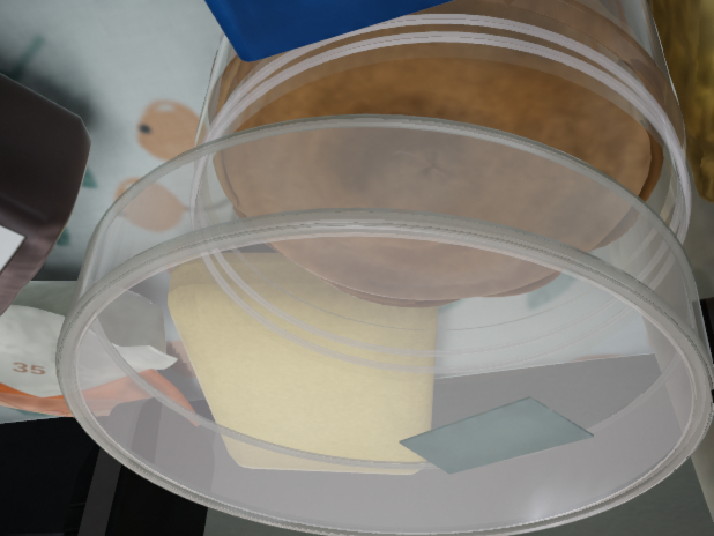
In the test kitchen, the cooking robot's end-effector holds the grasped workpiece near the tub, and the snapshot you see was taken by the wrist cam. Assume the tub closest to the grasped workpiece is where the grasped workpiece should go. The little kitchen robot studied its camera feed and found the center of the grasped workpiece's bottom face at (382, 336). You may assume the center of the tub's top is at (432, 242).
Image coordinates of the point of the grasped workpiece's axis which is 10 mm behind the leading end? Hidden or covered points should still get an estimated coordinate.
(378, 398)
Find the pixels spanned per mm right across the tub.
6.1
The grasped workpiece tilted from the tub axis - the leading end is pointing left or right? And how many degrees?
0.5° right
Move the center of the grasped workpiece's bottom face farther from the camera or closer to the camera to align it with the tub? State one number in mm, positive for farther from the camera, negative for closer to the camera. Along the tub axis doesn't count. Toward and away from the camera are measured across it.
7
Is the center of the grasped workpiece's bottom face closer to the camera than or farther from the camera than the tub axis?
closer
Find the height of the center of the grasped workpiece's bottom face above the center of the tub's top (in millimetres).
24
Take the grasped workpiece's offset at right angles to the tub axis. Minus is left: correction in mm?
7 mm
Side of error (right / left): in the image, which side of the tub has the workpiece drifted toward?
Left
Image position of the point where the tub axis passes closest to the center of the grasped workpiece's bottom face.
(432, 365)
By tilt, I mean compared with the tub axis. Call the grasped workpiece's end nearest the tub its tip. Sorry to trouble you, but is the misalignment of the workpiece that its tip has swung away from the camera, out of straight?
No
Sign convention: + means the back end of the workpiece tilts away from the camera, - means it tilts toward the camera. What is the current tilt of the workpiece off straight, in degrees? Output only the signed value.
+1.7
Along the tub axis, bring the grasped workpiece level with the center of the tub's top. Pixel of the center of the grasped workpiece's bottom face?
(388, 211)
